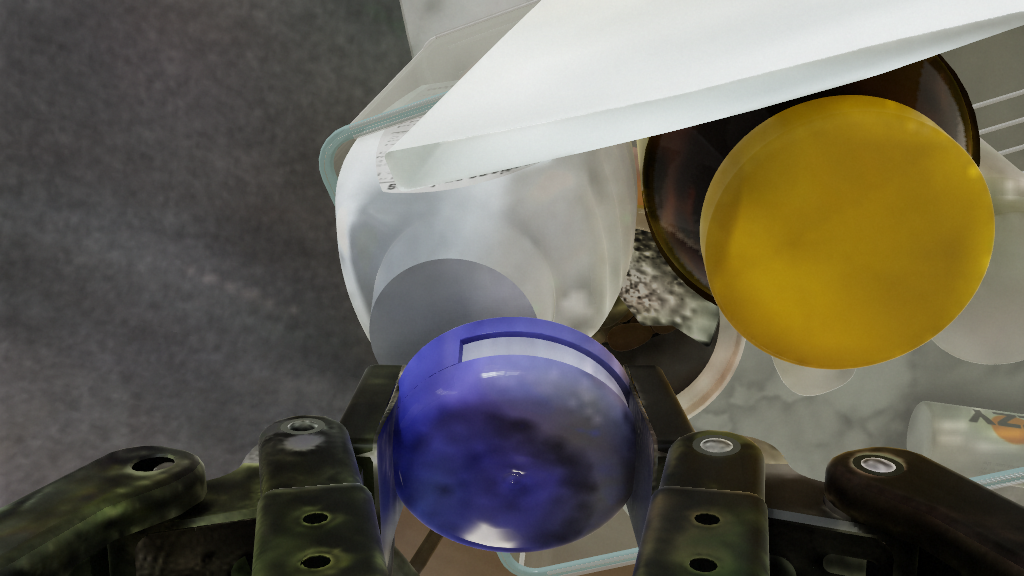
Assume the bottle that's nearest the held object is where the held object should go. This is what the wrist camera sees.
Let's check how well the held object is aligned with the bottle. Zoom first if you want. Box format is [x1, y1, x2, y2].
[310, 76, 810, 576]
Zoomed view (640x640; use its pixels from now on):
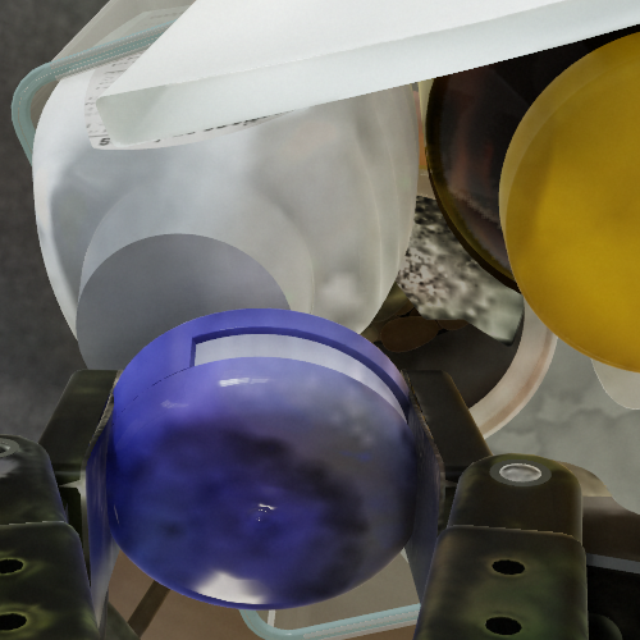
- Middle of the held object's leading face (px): (261, 428)
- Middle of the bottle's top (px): (184, 334)
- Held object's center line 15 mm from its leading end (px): (260, 514)
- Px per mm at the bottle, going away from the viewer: 6.3
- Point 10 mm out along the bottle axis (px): (173, 371)
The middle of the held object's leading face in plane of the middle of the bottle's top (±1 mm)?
No
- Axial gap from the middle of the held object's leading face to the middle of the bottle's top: 12 mm
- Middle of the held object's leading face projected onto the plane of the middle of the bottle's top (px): (269, 381)
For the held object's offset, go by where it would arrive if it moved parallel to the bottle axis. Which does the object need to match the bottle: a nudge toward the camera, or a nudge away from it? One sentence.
It needs a nudge toward the camera.
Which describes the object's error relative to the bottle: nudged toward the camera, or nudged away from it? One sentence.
It's nudged away from the camera.
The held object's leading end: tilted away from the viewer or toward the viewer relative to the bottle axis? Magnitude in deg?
Toward, 9°
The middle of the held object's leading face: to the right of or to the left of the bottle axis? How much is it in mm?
Right, 13 mm
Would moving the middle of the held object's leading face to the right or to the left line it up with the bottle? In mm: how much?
Left, 13 mm
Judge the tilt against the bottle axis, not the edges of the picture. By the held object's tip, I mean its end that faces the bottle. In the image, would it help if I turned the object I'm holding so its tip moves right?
Yes
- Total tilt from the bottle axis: 11°
